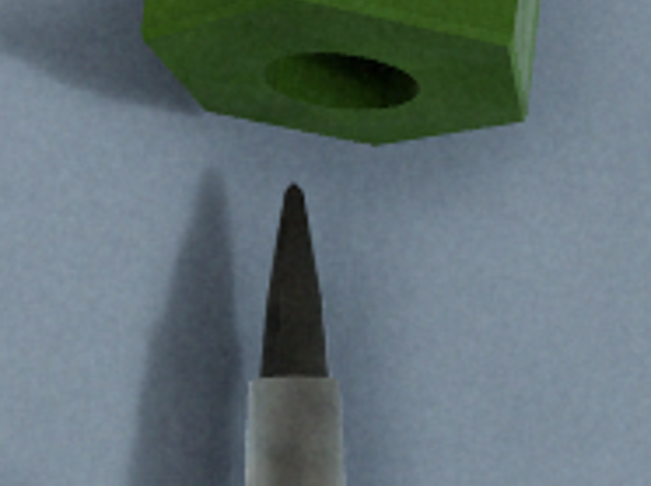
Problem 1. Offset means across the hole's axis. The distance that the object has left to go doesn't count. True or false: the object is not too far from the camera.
False

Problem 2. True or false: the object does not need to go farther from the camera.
True

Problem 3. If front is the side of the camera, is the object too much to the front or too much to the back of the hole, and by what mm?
Too much to the back, 20.3 mm.

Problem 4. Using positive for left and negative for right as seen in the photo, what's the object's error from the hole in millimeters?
+2.5 mm

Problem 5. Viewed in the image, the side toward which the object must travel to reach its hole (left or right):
Right

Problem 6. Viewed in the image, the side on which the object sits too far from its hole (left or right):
Left

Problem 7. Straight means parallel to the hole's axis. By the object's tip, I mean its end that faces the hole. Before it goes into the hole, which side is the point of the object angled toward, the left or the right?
It's angled toward the left.
